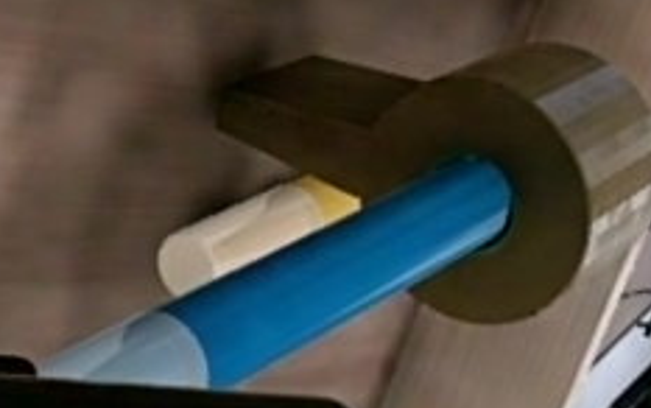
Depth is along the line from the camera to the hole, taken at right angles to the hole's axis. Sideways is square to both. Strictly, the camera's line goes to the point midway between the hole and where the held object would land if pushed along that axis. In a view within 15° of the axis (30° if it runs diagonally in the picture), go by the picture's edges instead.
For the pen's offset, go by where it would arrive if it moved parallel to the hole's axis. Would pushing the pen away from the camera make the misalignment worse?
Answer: No
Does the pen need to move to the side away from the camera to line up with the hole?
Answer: Yes
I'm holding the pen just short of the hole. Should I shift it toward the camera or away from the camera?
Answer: I should shift it away from the camera.
